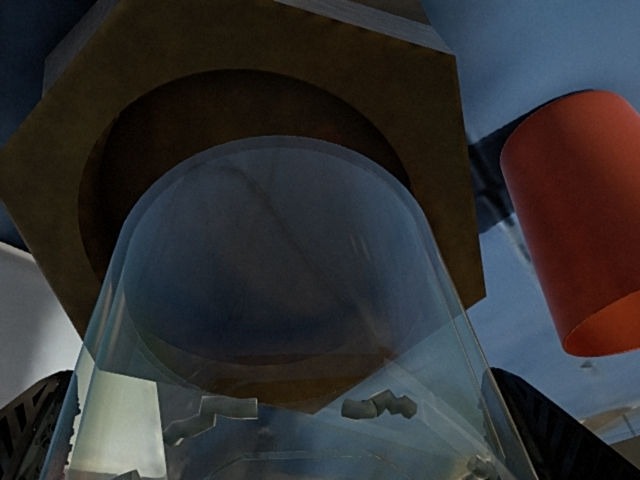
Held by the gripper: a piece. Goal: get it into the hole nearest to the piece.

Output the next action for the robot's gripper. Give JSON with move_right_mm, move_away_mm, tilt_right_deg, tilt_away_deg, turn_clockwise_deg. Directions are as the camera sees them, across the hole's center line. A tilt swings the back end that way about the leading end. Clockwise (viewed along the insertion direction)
{"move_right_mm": -8.7, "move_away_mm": -8.0, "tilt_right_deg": -6, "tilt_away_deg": 3, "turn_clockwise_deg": 0}
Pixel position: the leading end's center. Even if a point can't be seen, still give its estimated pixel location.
(279, 290)
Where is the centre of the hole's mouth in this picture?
(249, 238)
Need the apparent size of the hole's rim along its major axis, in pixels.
342 px
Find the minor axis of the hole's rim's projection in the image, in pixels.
293 px
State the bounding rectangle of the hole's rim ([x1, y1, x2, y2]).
[77, 68, 418, 365]
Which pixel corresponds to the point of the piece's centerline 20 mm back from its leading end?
(282, 345)
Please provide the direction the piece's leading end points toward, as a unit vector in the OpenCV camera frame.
[-0.10, -0.48, 0.87]
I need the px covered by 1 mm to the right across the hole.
4.4
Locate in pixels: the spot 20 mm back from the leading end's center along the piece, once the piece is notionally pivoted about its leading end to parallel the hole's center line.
(272, 348)
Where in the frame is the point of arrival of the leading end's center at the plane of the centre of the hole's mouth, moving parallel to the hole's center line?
(281, 272)
